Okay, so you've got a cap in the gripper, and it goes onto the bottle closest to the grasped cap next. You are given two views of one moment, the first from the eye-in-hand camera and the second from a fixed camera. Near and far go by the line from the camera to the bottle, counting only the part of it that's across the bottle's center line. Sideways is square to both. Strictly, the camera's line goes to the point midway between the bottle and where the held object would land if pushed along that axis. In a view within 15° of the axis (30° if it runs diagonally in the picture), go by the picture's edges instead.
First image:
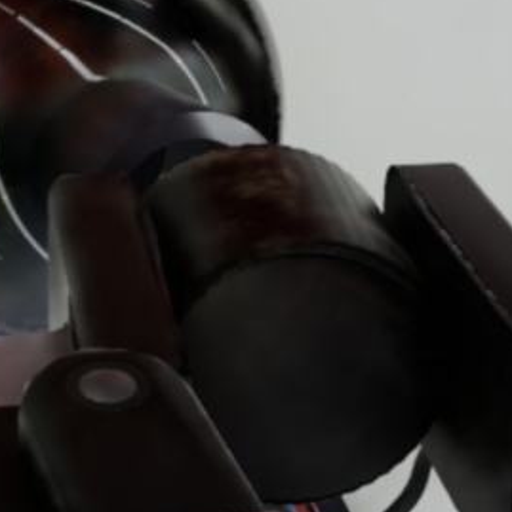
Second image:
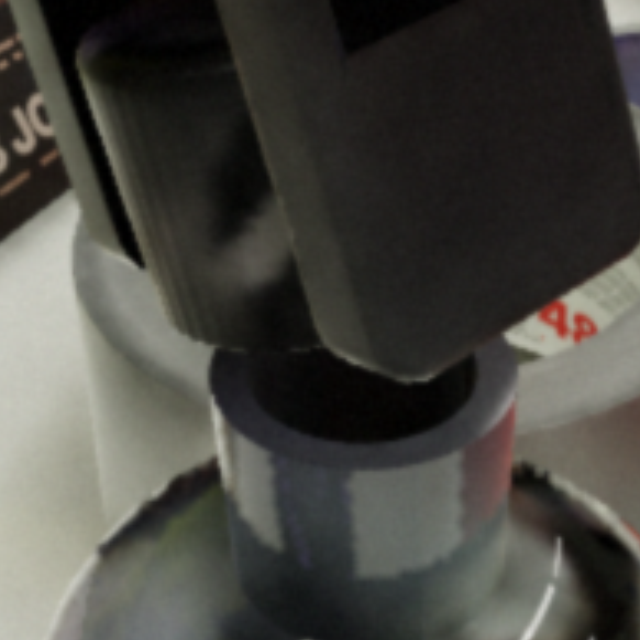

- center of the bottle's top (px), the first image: [188, 216]
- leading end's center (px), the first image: [248, 268]
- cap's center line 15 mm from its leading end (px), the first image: [283, 351]
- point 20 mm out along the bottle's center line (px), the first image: [283, 288]
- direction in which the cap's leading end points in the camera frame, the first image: [-0.03, -0.35, 0.94]
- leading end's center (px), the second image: [345, 251]
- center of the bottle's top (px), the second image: [360, 368]
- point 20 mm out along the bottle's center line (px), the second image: [349, 133]
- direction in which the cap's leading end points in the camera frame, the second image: [0.36, 0.87, 0.33]
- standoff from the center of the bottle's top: 11.5 mm
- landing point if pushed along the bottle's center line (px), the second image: [351, 382]
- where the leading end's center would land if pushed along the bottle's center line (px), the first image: [196, 229]

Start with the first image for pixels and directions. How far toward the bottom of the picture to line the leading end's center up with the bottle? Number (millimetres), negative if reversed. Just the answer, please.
-0.5

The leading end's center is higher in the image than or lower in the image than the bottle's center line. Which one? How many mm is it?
0.5 mm lower

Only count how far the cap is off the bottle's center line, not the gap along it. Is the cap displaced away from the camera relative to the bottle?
Yes

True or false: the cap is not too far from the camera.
False

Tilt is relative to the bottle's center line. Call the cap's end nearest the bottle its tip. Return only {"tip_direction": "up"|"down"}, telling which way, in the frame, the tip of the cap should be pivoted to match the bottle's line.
{"tip_direction": "down"}

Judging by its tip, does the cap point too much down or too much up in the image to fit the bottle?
up

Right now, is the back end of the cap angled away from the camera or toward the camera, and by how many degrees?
Toward the camera, 7 degrees

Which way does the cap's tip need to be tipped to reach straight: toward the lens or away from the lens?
Toward the lens, by 7°.

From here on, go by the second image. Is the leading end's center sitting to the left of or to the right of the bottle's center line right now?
left

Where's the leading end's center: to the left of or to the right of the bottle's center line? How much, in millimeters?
0.7 mm left
